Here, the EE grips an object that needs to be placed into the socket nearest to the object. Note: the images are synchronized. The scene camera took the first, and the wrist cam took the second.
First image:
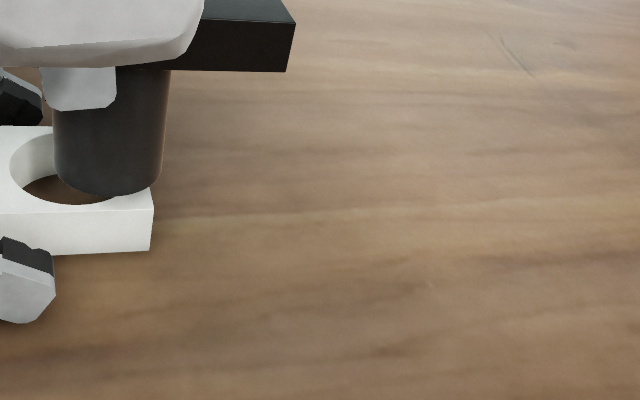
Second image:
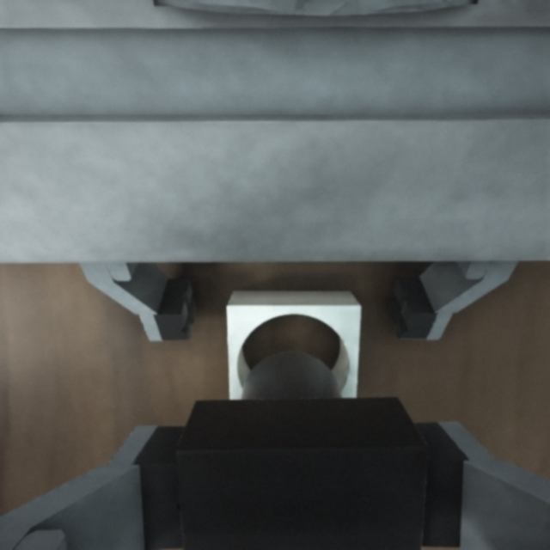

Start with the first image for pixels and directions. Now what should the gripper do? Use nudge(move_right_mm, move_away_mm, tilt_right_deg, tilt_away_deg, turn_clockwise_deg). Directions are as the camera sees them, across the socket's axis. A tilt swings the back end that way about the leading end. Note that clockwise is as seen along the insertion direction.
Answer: nudge(-11.2, -0.3, 1, 1, 0)
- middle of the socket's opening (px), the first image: [74, 165]
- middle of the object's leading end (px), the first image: [108, 164]
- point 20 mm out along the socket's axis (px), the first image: [76, 117]
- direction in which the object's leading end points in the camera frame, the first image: [-0.22, 0.76, 0.61]
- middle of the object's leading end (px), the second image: [290, 396]
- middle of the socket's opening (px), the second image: [293, 367]
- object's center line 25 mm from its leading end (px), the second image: [293, 439]
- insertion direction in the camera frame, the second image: [0.00, -0.22, 0.98]
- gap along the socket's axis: 1.4 mm
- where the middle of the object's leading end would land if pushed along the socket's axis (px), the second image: [290, 394]
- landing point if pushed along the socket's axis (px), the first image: [108, 167]

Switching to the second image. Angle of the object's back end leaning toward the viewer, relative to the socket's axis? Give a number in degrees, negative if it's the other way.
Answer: 1

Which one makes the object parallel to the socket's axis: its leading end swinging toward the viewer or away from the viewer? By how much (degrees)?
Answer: 1 deg toward
